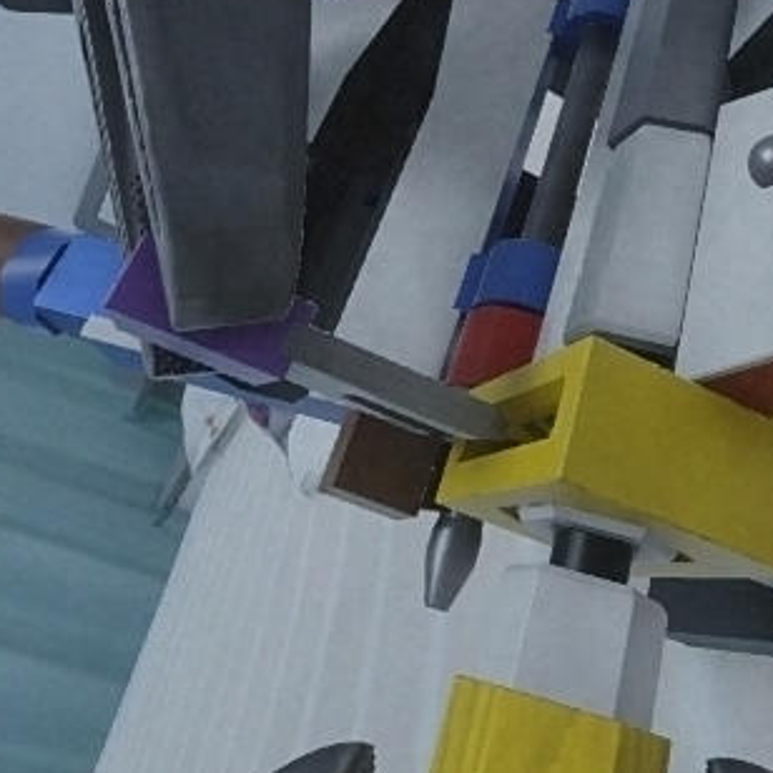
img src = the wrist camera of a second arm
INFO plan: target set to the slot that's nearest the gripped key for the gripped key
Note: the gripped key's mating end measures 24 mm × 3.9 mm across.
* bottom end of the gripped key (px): [475, 430]

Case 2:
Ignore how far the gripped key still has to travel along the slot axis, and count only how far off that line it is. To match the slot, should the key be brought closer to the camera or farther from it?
Closer

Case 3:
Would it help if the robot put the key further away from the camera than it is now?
No
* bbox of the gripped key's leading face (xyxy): [442, 418, 515, 445]
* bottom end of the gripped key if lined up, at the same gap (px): [500, 421]

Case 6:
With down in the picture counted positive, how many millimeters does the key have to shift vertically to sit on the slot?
-2.1 mm

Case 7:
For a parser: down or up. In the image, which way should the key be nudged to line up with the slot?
up

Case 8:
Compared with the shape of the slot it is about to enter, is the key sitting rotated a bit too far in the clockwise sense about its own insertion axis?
Yes
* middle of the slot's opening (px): [506, 423]
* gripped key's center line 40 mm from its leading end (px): [151, 293]

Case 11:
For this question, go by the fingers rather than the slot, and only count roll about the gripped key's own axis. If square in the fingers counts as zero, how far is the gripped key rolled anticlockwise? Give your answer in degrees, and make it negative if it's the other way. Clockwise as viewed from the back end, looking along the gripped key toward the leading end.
-8.9
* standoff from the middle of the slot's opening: 0.8 mm
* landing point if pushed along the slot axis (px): [481, 432]
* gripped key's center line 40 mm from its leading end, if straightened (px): [149, 295]
